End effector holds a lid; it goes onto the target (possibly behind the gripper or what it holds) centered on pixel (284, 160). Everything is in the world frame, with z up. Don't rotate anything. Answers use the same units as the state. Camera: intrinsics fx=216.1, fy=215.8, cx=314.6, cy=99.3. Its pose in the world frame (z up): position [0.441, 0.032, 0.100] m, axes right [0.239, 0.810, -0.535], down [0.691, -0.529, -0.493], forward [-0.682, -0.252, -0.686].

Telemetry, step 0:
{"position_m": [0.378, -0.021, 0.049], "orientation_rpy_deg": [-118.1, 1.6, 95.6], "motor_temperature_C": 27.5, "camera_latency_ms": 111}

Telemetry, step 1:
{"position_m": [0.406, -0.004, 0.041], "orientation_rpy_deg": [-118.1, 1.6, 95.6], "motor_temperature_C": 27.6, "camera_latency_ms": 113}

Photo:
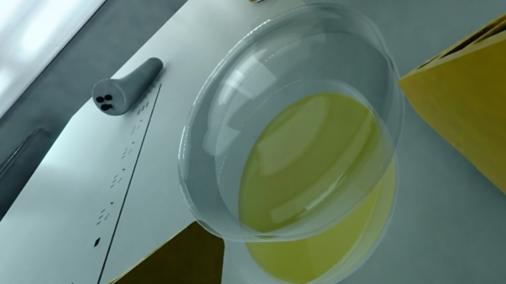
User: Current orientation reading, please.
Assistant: [-118.1, 1.6, 95.6]
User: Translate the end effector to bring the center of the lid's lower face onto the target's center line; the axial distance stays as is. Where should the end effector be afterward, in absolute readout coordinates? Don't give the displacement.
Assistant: [0.420, -0.019, 0.041]
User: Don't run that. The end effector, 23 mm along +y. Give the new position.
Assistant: [0.406, 0.019, 0.041]
